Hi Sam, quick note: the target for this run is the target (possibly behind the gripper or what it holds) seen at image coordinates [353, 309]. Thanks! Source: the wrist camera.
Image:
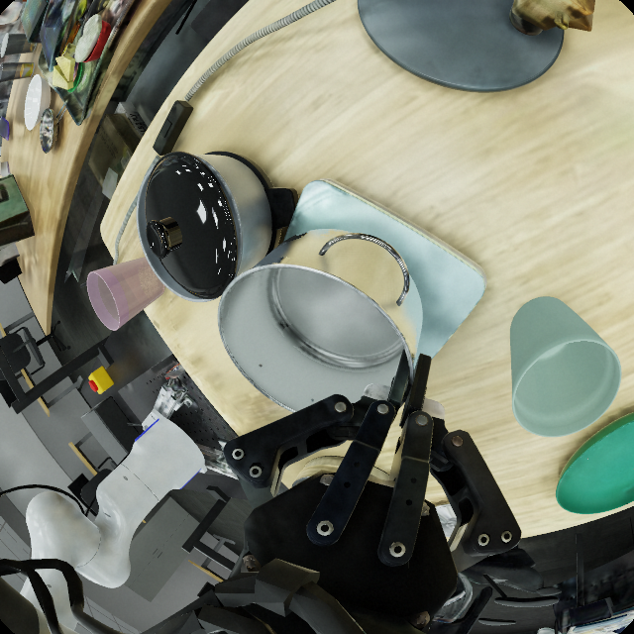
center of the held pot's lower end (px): [340, 303]
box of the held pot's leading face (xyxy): [274, 232, 415, 359]
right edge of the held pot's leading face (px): [416, 318]
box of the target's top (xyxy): [252, 173, 494, 412]
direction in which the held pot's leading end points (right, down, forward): [0.39, -0.59, 0.71]
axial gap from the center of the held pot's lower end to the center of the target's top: 21.1 mm
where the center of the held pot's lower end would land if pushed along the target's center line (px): [349, 292]
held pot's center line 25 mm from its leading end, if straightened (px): [327, 320]
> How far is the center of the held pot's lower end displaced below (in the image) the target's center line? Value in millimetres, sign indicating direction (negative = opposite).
-13.3
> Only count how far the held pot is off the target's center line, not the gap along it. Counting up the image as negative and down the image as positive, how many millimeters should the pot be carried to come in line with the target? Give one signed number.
+13.3 mm
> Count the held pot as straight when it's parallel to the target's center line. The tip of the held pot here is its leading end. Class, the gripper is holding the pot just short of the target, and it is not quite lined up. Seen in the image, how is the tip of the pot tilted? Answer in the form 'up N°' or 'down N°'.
up 10°
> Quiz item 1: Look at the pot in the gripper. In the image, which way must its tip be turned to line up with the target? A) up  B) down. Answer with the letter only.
B
